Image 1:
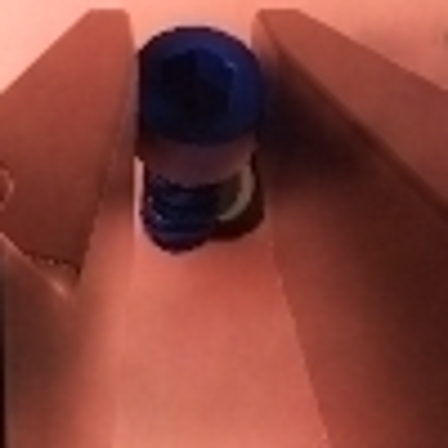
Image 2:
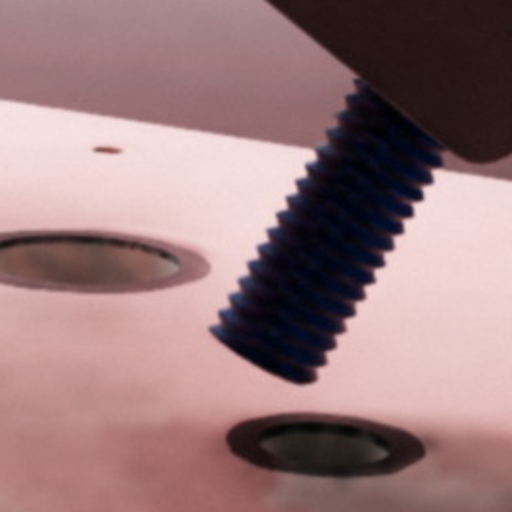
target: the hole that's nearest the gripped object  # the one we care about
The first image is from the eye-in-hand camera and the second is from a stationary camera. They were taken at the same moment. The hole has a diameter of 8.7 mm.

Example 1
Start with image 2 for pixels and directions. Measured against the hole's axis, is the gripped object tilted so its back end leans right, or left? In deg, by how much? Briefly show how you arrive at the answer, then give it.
Leading end at x=261, y=357
10 mm back along its center line: x=336, y=228
If it were straight, that would be at x=271, y=210
The difference has a component of 66.5 px right
At about 15.17 px/mm, that's 66.5 / 15.17 = 4.4 mm
Its back end leans asin(4.4 / 10) = 26° that way, so its leading end points left
Answer: Right, 26°
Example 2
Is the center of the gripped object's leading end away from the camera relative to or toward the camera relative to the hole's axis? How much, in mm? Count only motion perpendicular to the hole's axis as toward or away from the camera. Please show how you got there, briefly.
Leading end at x=261, y=357, hole at x=324, y=443
Gap along the axis ≈ 4.4 mm
Pushed straight in, it lands at x=256, y=420
Its miss has a component of 18.5 px away from the camera
Scale that way ≈ 4.72 px/mm
Offset = 18.5 / 4.72 = 3.9 mm
Answer: Away, 3.9 mm
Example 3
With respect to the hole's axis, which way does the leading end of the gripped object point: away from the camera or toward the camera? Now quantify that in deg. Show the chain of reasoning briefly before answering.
If it were straight, the gripped object would be seen about 74° from end-on
It's seen about 80° from end-on
Its back end leans 80 - 74 = 6° away from the camera, so its leading end points toward the camera
Answer: Toward, 6°
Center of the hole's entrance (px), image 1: x=214, y=181
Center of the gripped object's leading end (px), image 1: x=176, y=218
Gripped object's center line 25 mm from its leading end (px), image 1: x=195, y=98
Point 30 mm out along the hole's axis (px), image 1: x=255, y=180
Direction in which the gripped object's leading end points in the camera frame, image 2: [-0.50, 0.86, 0.09]
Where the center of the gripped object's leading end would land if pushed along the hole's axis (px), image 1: x=173, y=216
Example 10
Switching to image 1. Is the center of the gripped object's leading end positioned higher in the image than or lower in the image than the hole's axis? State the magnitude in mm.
Lower, 3.8 mm
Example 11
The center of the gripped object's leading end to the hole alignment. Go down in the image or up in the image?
Up
